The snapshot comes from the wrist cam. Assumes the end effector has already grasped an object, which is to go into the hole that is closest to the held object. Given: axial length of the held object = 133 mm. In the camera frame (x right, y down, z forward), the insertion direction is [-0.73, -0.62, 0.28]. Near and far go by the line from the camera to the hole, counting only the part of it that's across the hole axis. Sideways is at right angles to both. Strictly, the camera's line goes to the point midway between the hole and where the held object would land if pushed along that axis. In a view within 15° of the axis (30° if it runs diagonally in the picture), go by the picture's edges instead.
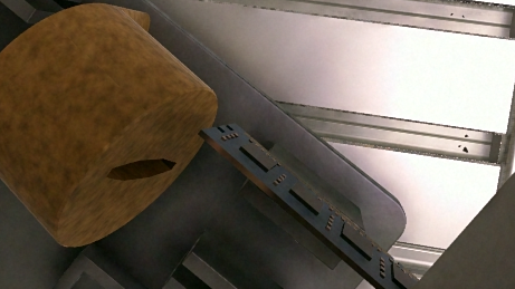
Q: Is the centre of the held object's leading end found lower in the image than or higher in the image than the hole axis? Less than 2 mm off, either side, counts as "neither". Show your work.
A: Leading end at [218, 127], hole at [145, 169]
Gap along the axis ≈ 8.9 mm
Pushed straight in, it lands at [193, 104]
Its miss has a component of 79.7 px toward the top of the picture
Scale that way ≈ 4.02 px/mm
Offset = 79.7 / 4.02 = 19.8 mm
Answer: higher
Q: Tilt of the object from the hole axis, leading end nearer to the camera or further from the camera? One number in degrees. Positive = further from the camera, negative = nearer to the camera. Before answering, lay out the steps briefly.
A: If it were straight, the object would be seen about 73° from end-on
It's seen about 80° from end-on
Its rear end leans 80 - 73 = 7° further from the camera, so its leading end points nearer to the camera
Answer: -7
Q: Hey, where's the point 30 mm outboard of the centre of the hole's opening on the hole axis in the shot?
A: [228, 251]
